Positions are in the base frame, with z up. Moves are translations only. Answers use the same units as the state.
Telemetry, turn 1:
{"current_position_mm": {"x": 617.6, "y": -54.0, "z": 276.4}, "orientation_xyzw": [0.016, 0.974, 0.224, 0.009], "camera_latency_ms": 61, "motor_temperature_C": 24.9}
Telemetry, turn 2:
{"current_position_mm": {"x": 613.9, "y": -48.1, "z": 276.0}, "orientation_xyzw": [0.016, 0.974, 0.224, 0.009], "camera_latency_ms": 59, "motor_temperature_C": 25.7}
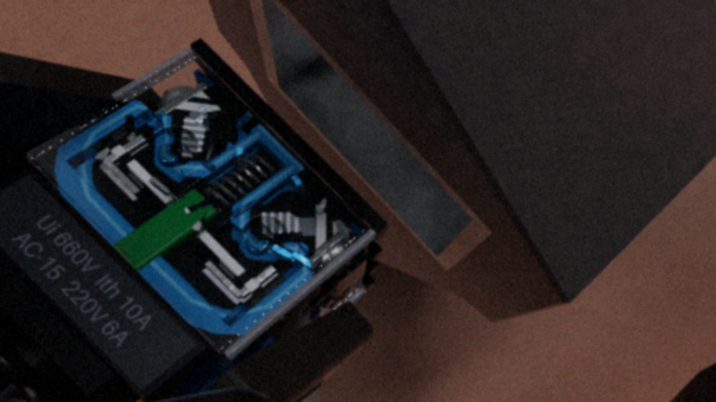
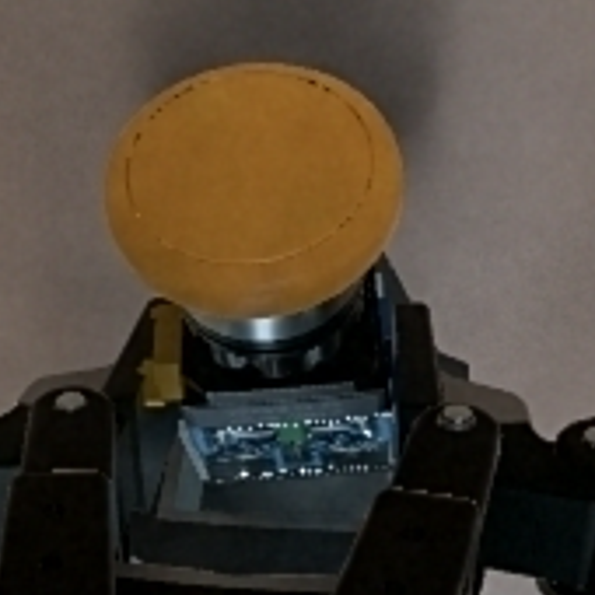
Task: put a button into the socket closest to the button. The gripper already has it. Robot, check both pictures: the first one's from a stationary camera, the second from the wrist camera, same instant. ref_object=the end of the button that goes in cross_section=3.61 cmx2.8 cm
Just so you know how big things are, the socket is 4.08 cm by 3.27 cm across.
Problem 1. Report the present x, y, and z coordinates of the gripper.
{"x": 613.9, "y": -48.1, "z": 276.0}
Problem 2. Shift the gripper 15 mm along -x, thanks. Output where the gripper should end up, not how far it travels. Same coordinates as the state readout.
{"x": 598.9, "y": -48.1, "z": 276.0}
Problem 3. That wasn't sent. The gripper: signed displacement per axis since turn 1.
{"x": -3.7, "y": 5.9, "z": -0.4}
